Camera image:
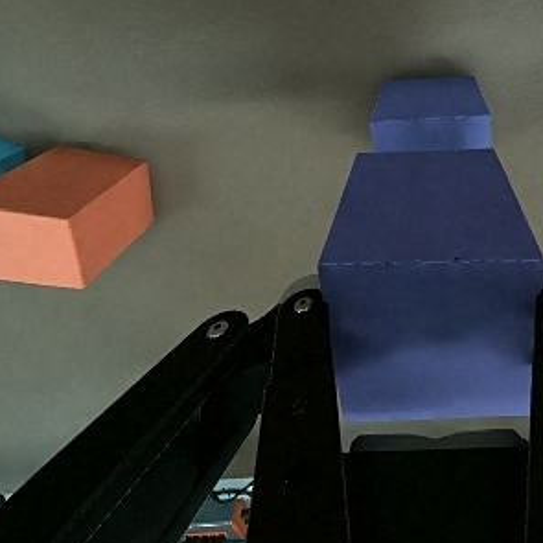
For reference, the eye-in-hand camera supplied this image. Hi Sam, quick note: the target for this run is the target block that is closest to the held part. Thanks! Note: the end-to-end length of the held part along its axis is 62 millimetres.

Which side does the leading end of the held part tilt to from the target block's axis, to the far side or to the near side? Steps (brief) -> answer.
Leading end at [428, 206]
50 mm back along its center line: [432, 309]
If it were straight, that would be at [433, 323]
The difference has a component of 12.4 px to the near side
At about 2.08 px/mm, that's 12.4 / 2.08 = 6.0 mm
Its tail end leans asin(6.0 / 50) = 7° that way, so its leading end points to the far side
Final answer: Far side

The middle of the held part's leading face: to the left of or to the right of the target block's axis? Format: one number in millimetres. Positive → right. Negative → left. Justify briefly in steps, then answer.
Leading end at [428, 206], target block at [434, 169]
Gap along the axis ≈ 25.5 mm
Pushed straight on, it lands at [426, 172]
Its miss has a component of 7.7 px left
Scale that way ≈ 1.85 px/mm
Offset = 7.7 / 1.85 = 4.2 mm
Final answer: -4.2

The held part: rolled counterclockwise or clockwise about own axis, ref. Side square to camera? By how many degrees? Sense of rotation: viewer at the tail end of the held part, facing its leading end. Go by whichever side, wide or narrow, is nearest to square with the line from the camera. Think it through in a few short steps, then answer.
Across its leading end, its midline runs from [362, 210] to [493, 203]
Square to the camera, that would run from [362, 209] to [493, 203]
So it's rolled about 1° counterclockwise
Final answer: 1 degree counterclockwise

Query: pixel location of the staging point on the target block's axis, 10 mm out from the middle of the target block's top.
[435, 181]
